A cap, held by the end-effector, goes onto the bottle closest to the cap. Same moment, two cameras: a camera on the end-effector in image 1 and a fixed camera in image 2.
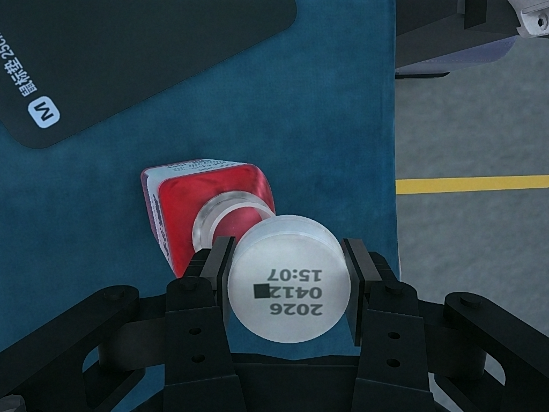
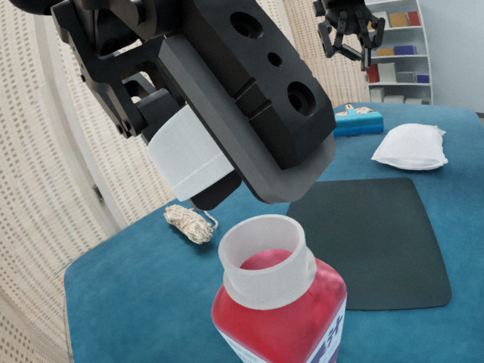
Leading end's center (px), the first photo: (288, 268)
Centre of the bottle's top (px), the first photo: (246, 241)
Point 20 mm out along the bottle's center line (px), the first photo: (262, 251)
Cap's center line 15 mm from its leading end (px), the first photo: (288, 288)
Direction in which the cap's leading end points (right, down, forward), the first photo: [0.02, -0.28, 0.96]
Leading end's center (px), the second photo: (236, 158)
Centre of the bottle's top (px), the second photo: (260, 240)
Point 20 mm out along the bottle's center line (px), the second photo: (247, 196)
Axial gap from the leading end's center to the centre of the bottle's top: 35.5 mm
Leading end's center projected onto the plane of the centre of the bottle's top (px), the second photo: (262, 248)
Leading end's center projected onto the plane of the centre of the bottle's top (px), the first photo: (256, 247)
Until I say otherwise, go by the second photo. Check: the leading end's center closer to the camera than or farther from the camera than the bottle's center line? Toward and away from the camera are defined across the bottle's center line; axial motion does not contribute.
Closer
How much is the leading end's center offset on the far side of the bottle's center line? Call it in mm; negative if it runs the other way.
-5.1
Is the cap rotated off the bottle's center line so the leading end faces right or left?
Right
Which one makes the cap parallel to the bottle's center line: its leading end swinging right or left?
Left
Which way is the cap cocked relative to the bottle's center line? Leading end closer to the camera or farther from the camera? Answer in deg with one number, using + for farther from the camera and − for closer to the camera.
-14.3
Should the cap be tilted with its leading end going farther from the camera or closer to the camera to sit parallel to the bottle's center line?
Farther
